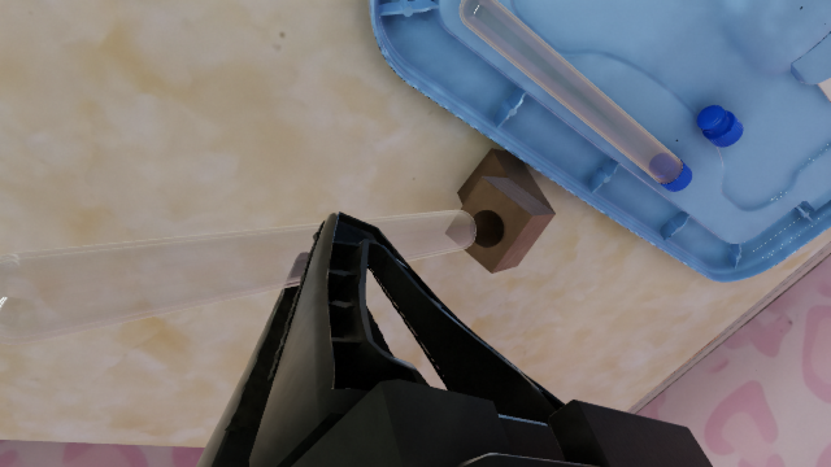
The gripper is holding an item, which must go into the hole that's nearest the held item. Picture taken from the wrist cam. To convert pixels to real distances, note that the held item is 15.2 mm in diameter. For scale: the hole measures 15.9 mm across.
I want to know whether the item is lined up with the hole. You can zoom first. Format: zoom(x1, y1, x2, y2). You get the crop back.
zoom(380, 110, 580, 310)
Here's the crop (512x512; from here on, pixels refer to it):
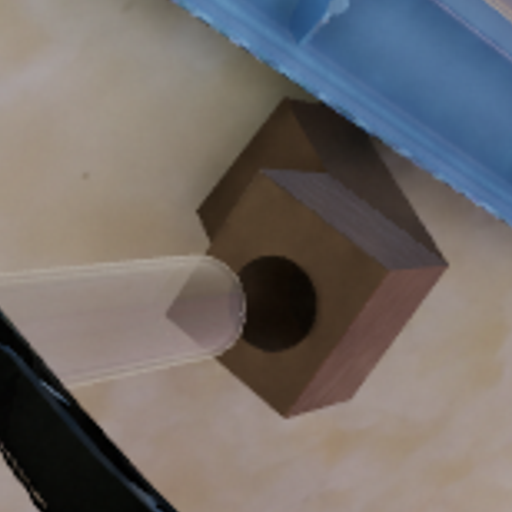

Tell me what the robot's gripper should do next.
Shift the item 0.9 mm down in the image and 1.6 mm away from the camera. Then guide it straight in.
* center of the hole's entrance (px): x=271, y=303
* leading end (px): x=199, y=306
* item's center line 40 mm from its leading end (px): x=46, y=330
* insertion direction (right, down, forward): [0.53, -0.06, 0.84]
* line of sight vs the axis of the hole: 25°
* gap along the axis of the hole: 28.2 mm
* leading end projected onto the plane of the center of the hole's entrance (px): x=280, y=297
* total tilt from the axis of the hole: 1°
